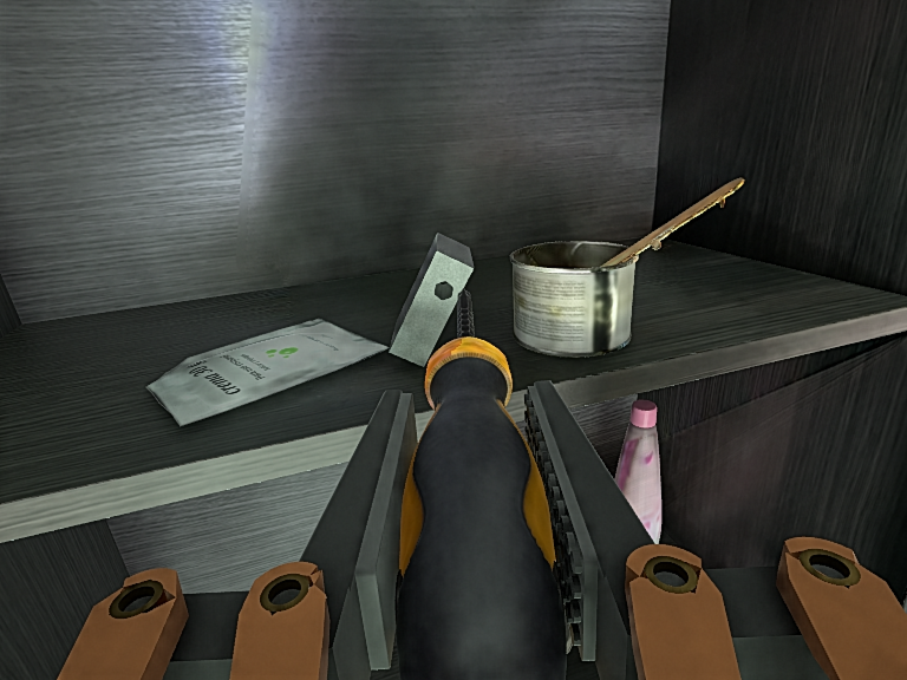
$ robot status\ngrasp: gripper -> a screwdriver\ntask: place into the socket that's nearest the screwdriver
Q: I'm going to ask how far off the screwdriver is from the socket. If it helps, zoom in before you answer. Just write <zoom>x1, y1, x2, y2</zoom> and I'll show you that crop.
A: <zoom>400, 210, 520, 330</zoom>
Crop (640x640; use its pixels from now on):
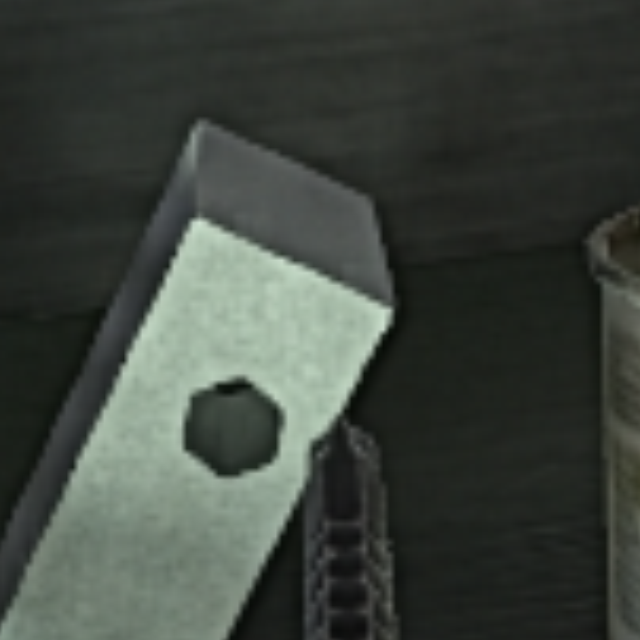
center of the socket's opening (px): [232, 428]
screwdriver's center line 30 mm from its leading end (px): [347, 578]
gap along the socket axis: 26.5 mm
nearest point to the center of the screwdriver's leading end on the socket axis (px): [233, 519]
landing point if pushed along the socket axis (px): [328, 343]
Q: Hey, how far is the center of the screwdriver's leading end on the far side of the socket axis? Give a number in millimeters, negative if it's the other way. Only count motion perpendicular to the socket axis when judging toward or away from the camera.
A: -7.5
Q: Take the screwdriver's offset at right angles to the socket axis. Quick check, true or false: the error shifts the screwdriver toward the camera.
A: True
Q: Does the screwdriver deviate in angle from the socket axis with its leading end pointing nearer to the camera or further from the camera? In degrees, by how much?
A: nearer, 4.7°
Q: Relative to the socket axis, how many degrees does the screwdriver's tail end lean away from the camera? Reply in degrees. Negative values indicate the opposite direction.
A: 4.7
